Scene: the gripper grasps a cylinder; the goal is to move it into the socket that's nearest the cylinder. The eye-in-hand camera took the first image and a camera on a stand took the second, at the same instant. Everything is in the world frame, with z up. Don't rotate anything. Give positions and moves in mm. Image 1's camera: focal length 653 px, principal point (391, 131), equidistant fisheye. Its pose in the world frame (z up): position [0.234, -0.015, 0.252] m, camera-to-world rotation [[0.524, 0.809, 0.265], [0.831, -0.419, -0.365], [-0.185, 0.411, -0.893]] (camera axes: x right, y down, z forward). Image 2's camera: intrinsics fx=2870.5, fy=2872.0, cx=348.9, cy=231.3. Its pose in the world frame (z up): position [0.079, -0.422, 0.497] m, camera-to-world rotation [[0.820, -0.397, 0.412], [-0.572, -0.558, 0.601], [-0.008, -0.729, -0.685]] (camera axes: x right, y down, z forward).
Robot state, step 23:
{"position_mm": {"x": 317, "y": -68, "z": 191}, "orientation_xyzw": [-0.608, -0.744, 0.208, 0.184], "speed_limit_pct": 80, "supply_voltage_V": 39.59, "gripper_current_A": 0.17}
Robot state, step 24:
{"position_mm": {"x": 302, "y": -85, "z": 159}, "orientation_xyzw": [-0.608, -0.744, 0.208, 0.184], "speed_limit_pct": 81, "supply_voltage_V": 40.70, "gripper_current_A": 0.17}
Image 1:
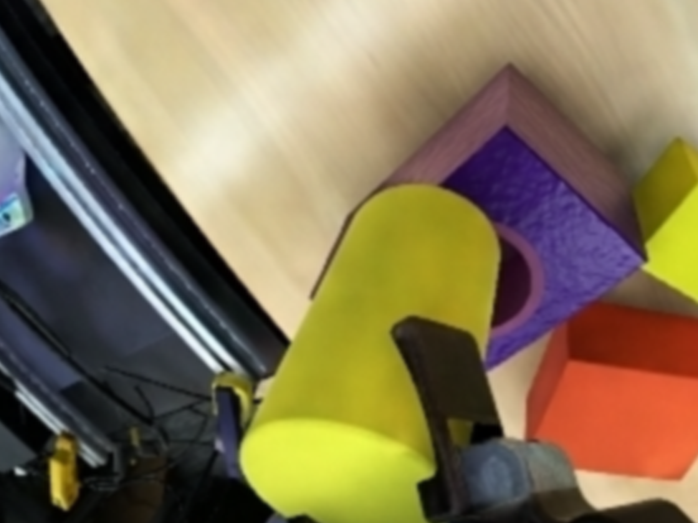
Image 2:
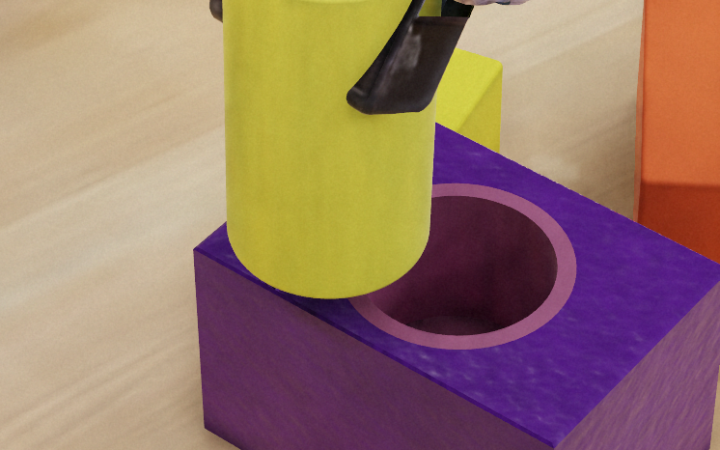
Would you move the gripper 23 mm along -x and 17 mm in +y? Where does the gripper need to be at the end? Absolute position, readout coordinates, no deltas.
{"x": 279, "y": -68, "z": 159}
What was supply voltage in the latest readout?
40.70 V
